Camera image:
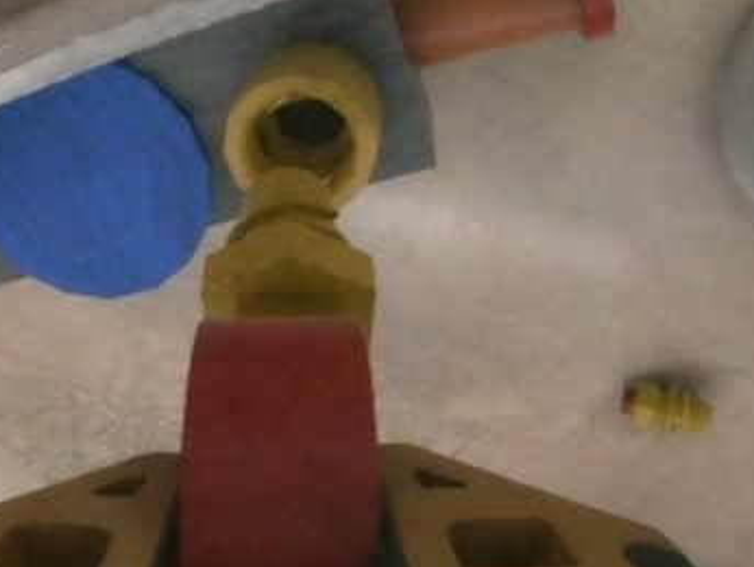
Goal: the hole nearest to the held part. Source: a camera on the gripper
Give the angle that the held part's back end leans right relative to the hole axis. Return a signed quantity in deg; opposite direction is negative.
10

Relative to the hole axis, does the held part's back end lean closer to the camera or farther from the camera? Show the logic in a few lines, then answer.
Leading end at [288, 198]
50 mm back along its center line: [289, 450]
If it were straight, that would be at [231, 391]
The difference has a component of 50.0 px farther from the camera
At about 6.03 px/mm, that's 50.0 / 6.03 = 8.3 mm
Its back end leans asin(8.3 / 50) = 10° that way, so its leading end points closer to the camera
So: farther
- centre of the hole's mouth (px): [299, 148]
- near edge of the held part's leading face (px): [299, 164]
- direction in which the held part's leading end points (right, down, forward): [0.02, -0.69, 0.72]
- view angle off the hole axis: 24°
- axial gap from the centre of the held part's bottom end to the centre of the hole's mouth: 20.8 mm
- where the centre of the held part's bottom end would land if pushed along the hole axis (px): [302, 149]
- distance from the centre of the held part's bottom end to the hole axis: 0.5 mm
